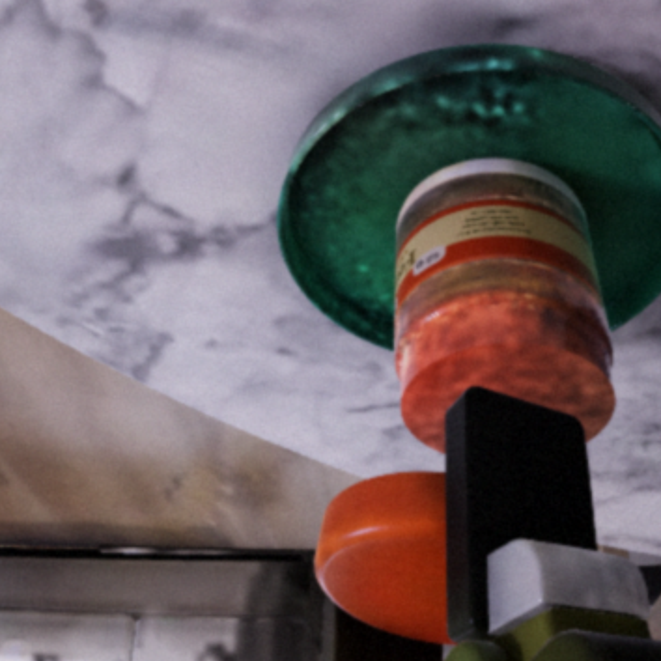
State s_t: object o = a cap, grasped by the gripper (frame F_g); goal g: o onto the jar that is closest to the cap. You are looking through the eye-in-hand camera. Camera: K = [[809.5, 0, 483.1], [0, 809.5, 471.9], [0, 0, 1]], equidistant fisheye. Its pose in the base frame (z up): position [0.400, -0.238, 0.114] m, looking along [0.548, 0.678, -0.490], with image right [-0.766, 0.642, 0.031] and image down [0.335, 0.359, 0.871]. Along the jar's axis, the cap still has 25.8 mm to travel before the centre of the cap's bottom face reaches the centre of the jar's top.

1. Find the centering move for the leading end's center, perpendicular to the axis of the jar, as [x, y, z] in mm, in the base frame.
[-9.3, 6.4, 0.0]
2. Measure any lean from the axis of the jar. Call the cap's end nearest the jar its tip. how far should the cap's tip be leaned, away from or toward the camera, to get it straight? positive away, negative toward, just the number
-4.9°
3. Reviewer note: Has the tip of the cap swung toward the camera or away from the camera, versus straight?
The tip has swung 4.9° away from the camera.
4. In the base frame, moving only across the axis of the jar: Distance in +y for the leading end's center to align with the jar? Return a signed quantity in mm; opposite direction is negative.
6
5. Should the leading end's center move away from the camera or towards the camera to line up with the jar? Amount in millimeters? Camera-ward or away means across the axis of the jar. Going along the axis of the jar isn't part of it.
1 mm towards
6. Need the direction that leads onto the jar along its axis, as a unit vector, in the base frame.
[0.00, 0.00, -1.00]
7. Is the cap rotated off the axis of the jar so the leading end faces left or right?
right
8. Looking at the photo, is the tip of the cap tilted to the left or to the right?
To the right.
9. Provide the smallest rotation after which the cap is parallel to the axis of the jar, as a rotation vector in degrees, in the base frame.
[-8, -3, 0]
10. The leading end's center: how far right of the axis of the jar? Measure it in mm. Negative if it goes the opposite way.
-11
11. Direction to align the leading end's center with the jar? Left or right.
right
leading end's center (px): (449, 543)
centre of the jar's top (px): (509, 410)
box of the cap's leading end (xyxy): [323, 469, 577, 599]
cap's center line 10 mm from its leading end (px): (442, 596)
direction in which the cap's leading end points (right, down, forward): [0.10, -0.82, 0.56]
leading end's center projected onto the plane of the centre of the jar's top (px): (448, 415)
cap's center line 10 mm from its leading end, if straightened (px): (450, 598)
